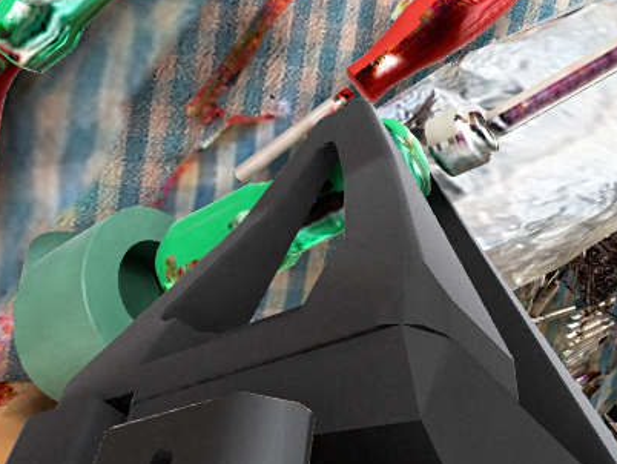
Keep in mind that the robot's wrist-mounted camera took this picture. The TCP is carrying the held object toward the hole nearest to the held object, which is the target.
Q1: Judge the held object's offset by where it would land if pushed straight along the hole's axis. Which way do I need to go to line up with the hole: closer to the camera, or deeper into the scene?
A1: Closer to the camera.

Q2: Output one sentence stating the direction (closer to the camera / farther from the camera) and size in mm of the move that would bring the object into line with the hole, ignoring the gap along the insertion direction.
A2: Move it 5.6 mm closer to the camera.

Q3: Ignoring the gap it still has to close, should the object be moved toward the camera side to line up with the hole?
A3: Yes
